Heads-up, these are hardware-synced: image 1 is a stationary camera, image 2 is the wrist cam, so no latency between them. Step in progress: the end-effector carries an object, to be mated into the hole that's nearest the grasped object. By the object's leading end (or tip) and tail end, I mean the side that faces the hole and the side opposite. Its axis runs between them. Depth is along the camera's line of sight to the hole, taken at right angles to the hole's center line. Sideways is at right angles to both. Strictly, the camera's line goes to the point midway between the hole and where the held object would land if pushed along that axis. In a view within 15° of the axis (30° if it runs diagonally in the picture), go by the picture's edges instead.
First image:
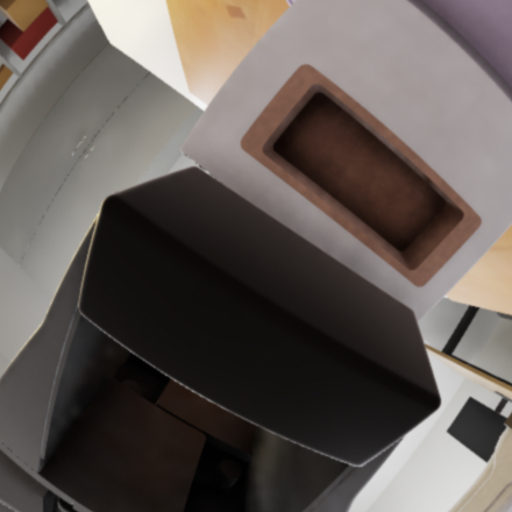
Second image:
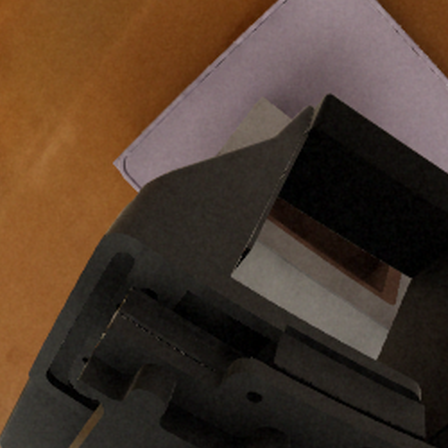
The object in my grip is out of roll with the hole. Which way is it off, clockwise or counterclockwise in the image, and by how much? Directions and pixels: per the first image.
Counterclockwise, by 4°.

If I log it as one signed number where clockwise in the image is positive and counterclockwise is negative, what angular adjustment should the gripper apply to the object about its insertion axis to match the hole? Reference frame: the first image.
4°

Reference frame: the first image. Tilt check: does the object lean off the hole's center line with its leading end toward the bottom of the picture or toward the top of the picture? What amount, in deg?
up, 1°

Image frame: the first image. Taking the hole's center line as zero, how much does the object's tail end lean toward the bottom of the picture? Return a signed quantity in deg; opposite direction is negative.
1

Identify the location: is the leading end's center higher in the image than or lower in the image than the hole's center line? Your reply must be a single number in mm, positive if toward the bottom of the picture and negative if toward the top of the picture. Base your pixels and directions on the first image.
14.2

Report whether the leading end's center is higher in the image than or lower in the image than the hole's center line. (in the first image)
lower

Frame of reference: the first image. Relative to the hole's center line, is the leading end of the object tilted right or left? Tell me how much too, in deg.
right, 3°

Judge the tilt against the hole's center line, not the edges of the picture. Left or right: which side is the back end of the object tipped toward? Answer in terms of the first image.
Left
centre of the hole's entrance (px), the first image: [368, 181]
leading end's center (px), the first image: [281, 279]
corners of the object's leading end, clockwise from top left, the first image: [194, 161], [416, 309], [357, 371], [155, 247]
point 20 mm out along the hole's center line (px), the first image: [379, 195]
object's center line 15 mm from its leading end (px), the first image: [262, 323]
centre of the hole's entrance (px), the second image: [327, 230]
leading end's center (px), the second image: [346, 215]
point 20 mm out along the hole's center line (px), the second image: [361, 196]
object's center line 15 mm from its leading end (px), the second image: [376, 185]
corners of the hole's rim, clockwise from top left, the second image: [274, 167], [392, 253], [382, 294], [253, 202]
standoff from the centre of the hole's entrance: 27.1 mm
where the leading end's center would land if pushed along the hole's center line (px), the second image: [296, 264]
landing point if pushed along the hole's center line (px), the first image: [295, 236]
